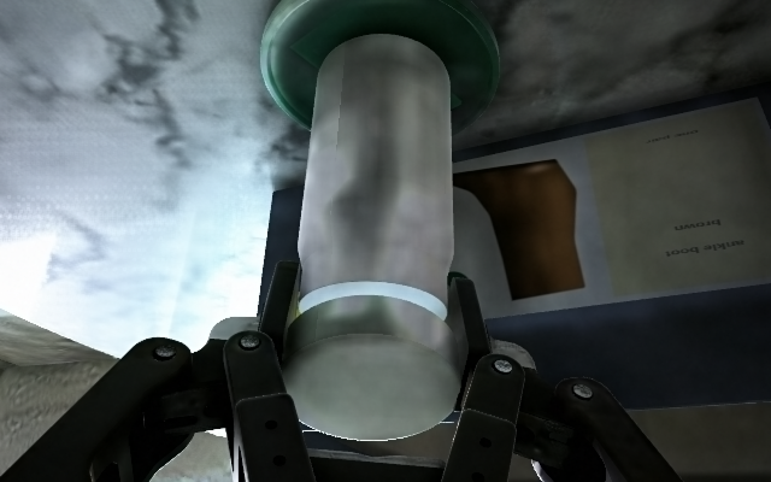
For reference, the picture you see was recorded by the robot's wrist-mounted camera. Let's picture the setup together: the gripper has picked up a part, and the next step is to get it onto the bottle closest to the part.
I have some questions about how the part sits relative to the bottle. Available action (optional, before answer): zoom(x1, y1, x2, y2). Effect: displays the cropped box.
zoom(250, 210, 520, 480)
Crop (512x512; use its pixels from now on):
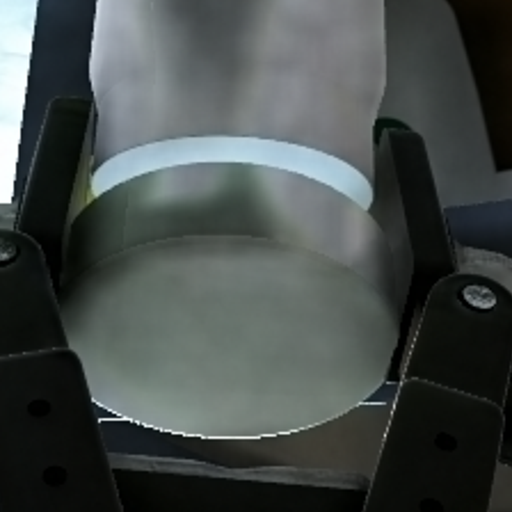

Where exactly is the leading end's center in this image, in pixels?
(226, 273)

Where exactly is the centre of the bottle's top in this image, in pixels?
(232, 195)

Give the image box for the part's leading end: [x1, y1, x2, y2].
[60, 160, 394, 367]

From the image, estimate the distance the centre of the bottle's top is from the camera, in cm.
18.0 cm

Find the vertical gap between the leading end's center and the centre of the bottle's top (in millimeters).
12.4 mm

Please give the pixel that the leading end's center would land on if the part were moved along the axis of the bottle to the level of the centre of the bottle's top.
(230, 196)

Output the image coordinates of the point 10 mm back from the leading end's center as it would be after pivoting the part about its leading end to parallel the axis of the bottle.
(223, 340)

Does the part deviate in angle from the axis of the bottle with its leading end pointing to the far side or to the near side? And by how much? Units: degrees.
far side, 19 degrees
